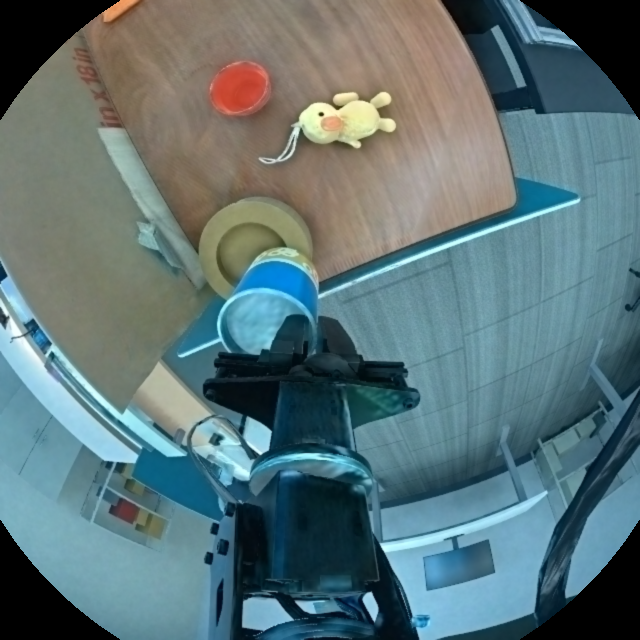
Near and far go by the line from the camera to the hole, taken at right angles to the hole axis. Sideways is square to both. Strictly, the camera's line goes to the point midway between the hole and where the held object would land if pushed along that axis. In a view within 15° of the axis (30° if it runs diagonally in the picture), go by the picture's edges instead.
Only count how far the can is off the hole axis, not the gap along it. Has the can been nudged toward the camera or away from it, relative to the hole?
Away from it
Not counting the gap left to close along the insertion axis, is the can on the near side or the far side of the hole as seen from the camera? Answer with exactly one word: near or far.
far
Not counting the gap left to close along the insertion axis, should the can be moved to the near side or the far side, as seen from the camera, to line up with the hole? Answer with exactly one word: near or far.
near
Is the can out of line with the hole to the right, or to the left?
right
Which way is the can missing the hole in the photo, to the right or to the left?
It's missing it to the right.
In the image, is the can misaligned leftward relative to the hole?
No
